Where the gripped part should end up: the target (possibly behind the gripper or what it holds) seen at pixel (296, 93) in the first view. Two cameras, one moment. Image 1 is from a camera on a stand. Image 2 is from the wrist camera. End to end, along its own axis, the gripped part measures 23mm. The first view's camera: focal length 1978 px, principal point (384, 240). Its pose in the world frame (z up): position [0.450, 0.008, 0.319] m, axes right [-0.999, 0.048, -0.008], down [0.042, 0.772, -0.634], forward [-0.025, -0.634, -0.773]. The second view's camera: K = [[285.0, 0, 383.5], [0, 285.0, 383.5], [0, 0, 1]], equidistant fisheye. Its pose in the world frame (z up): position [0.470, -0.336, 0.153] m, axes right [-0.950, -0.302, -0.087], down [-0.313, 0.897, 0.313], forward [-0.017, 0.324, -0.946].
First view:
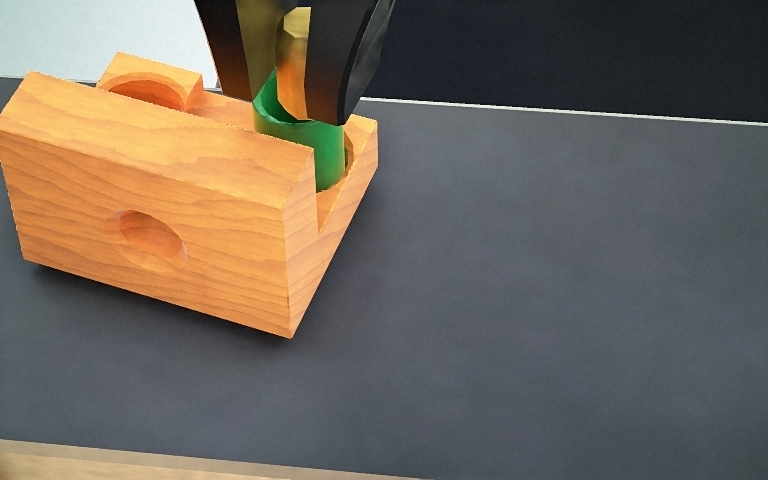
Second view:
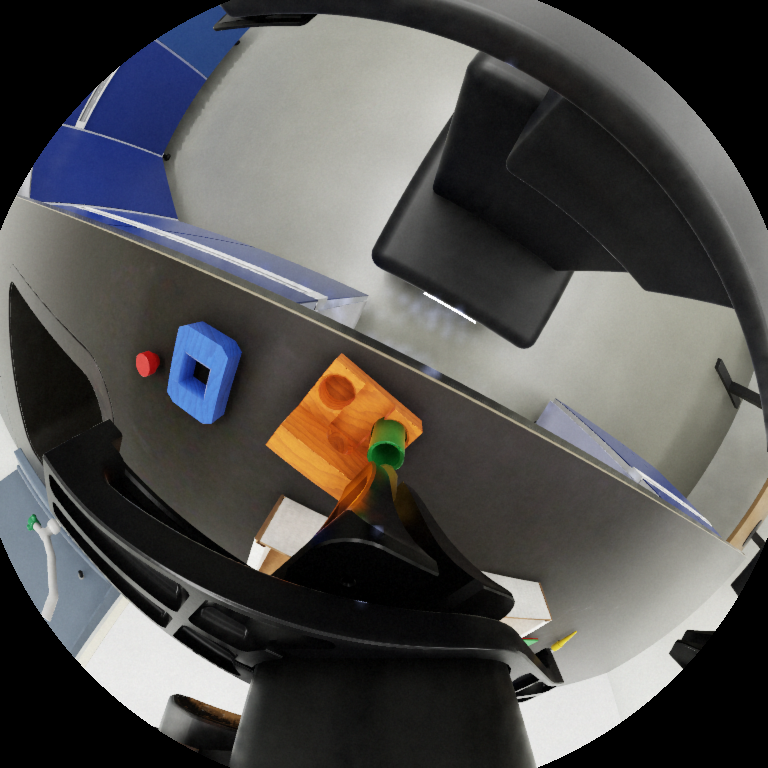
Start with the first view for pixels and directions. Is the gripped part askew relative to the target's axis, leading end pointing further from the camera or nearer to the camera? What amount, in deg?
Further, 2°
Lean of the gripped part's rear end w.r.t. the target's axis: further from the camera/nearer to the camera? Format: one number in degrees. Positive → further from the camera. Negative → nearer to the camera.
-2
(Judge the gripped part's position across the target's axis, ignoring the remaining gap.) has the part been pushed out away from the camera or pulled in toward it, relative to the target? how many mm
pulled in toward the camera, 5.7 mm
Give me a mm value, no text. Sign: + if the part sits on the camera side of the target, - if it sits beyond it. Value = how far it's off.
5.7
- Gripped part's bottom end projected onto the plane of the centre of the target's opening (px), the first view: (307, 113)
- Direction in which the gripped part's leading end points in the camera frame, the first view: [-0.01, 0.61, 0.79]
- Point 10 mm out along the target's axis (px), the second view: (383, 469)
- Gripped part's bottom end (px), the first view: (307, 104)
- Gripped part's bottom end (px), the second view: (385, 470)
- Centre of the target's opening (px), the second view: (385, 457)
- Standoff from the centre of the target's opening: 2.5 mm
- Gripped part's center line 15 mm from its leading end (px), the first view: (305, 51)
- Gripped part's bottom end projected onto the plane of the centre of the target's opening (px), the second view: (386, 467)
